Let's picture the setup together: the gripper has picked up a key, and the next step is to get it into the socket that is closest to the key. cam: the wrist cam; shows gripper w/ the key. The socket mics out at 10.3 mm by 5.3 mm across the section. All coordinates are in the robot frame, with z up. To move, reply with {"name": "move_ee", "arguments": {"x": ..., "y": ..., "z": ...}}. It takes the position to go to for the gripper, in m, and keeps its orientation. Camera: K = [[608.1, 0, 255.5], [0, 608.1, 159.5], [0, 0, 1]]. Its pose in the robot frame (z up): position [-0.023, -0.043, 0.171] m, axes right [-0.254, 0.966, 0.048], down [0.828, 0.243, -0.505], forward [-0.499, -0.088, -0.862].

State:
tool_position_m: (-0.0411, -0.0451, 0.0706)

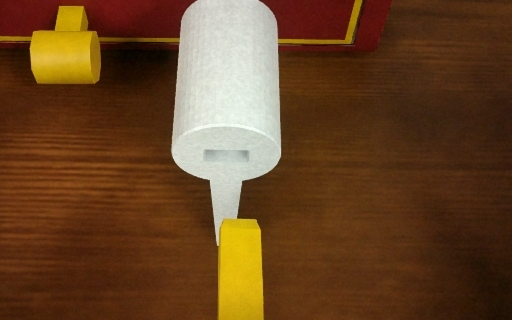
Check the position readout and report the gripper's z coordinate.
0.0706
